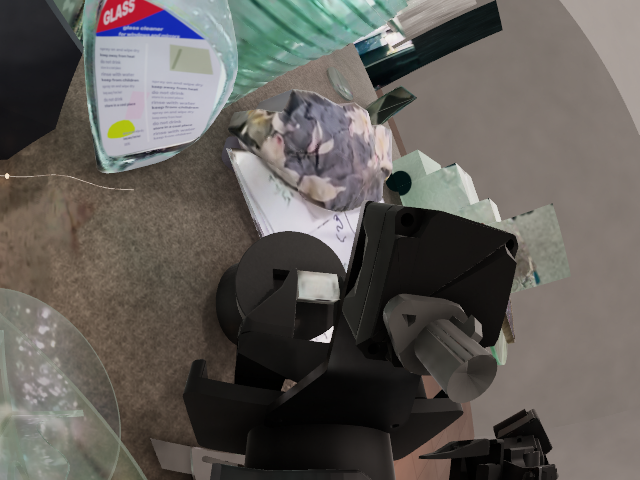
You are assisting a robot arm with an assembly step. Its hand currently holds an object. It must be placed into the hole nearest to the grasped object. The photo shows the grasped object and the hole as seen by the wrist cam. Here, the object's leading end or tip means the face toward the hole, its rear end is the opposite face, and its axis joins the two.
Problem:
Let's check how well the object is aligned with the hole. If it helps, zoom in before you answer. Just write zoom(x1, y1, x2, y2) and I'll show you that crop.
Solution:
zoom(260, 250, 380, 370)
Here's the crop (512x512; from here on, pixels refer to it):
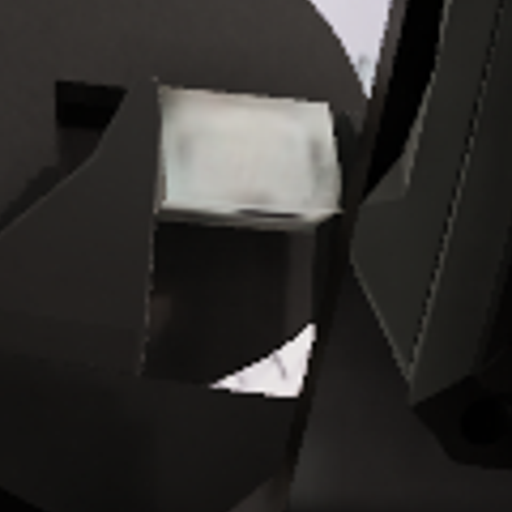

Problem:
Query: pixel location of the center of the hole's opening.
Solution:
(141, 142)

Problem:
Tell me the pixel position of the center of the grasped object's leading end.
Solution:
(228, 175)

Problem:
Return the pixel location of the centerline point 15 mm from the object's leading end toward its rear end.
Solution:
(248, 153)

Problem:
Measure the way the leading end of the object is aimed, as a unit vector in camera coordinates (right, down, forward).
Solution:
[-0.20, 0.37, 0.91]

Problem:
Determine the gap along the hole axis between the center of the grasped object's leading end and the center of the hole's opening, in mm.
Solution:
7.3 mm

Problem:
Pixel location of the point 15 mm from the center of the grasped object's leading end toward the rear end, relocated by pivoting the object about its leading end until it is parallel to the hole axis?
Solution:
(251, 148)

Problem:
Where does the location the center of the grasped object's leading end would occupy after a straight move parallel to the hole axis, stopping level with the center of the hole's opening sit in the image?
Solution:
(218, 187)

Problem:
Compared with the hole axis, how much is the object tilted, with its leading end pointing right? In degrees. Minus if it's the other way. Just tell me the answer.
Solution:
1

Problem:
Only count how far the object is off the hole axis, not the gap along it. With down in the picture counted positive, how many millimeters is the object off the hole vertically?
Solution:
6.5 mm

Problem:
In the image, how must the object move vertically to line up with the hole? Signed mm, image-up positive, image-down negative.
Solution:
+6.5 mm

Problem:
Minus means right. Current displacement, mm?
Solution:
-12.3 mm

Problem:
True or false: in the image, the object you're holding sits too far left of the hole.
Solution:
False
